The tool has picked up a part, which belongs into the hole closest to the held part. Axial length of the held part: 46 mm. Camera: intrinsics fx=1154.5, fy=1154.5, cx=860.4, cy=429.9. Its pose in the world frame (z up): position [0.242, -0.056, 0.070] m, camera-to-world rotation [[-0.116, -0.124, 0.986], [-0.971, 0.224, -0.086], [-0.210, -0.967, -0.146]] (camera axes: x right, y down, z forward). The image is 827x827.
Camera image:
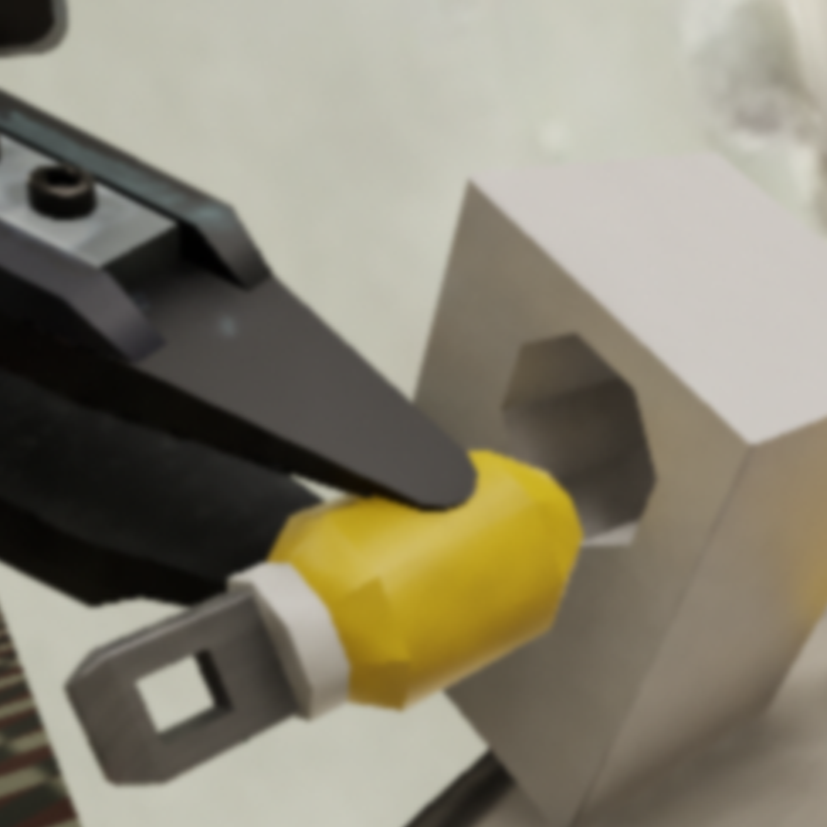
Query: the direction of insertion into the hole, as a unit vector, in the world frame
[0.72, -0.69, 0.00]

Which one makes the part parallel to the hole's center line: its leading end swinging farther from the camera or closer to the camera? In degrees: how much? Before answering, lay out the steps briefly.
If it were straight, the part would be seen about 55° from end-on
It's seen about 60° from end-on
Its rear end leans 60 - 55 = 5° farther from the camera, so its leading end points closer to the camera
=> Farther, 5 degrees

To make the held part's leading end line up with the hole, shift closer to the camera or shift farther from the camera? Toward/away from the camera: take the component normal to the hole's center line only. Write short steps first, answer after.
Leading end at [551, 515], hole at [575, 442]
Gap along the axis ≈ 9.4 mm
Pushed straight in, it lands at [616, 491]
Its miss has a component of 22.8 px closer to the camera
Scale that way ≈ 5.33 px/mm
Offset = 22.8 / 5.33 = 4.3 mm
=> Farther

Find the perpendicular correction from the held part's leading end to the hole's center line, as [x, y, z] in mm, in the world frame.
[3.7, 3.8, 6.2]

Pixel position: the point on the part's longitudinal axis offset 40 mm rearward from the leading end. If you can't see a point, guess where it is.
[170, 696]

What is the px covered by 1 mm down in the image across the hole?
8.5

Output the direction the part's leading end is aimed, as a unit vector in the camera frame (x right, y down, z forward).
[0.62, -0.33, 0.71]

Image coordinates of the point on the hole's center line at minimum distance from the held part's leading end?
[509, 464]
